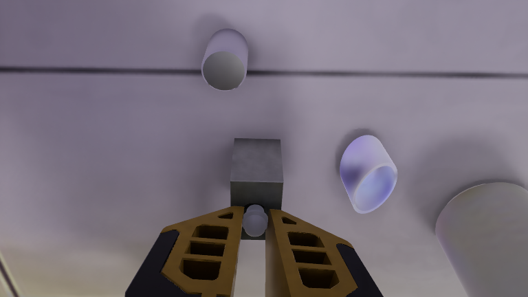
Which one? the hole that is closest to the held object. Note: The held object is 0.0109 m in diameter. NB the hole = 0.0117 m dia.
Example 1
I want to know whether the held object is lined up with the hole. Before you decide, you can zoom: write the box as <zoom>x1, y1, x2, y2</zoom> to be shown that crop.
<zoom>200, 140, 300, 240</zoom>
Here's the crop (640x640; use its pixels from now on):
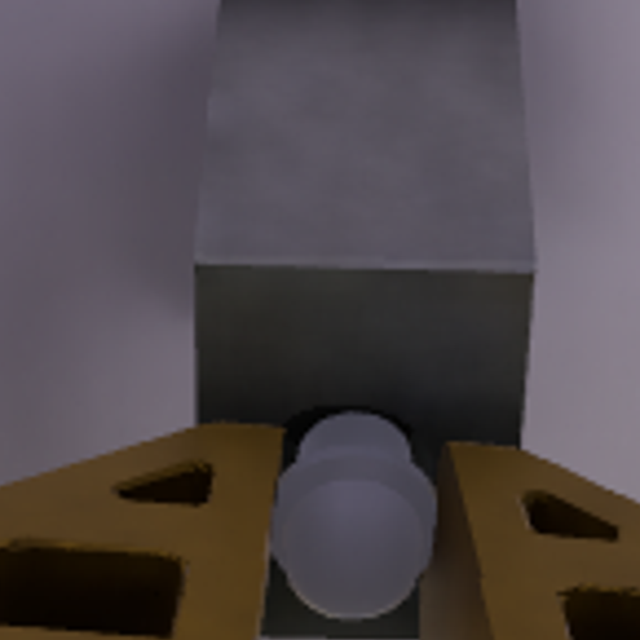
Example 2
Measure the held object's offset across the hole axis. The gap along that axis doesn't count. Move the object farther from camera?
Yes
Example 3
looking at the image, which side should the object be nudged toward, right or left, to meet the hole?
left
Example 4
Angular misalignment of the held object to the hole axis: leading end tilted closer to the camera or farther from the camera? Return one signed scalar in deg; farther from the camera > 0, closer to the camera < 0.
7
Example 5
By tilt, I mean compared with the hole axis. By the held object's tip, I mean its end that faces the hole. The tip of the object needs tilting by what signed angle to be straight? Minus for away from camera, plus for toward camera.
+7°
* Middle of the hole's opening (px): (344, 473)
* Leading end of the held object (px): (354, 459)
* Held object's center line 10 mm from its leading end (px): (352, 556)
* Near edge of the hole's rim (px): (345, 404)
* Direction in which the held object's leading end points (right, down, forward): [-0.01, -0.45, 0.89]
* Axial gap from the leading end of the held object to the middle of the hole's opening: 0.6 mm
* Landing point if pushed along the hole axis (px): (354, 453)
